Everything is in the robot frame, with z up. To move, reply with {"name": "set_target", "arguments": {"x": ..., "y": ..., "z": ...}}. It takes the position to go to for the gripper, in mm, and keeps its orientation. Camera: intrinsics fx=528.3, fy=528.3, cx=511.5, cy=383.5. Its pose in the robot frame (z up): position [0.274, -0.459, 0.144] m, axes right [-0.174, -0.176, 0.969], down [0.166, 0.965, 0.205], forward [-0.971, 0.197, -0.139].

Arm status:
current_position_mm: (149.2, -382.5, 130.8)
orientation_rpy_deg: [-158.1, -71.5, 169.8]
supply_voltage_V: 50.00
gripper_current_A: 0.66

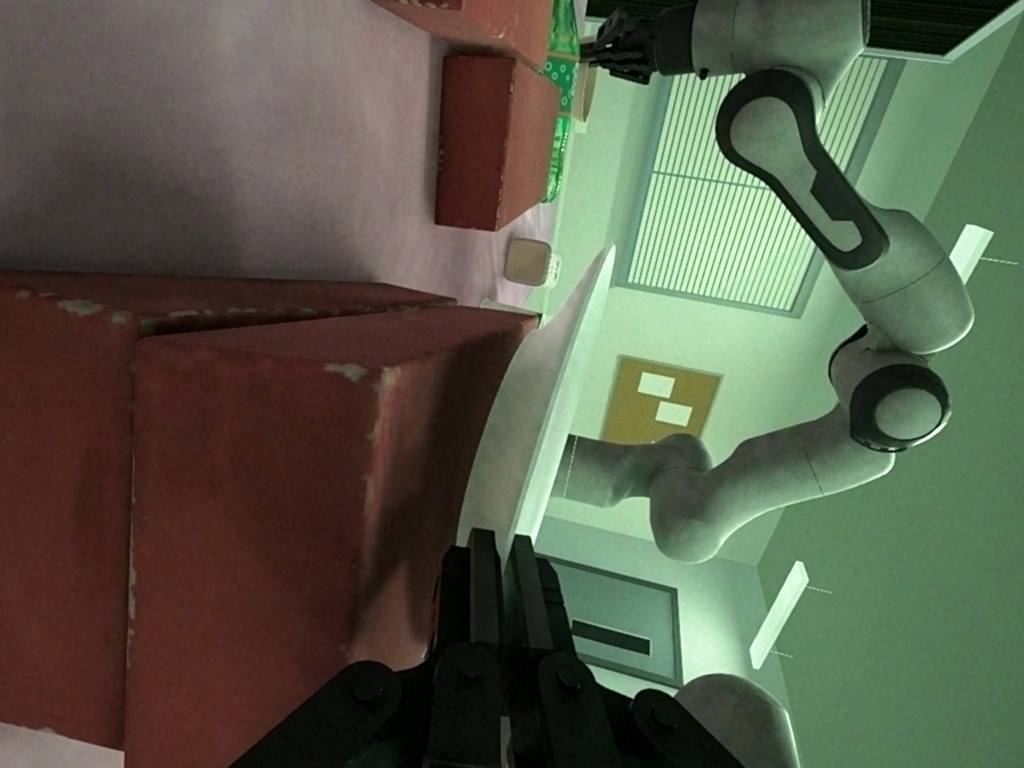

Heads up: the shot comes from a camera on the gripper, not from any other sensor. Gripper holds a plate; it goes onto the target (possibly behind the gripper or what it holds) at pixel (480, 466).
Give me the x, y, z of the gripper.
(149.2, -382.5, 130.8)

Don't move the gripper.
{"name": "set_target", "arguments": {"x": 149.2, "y": -382.5, "z": 130.8}}
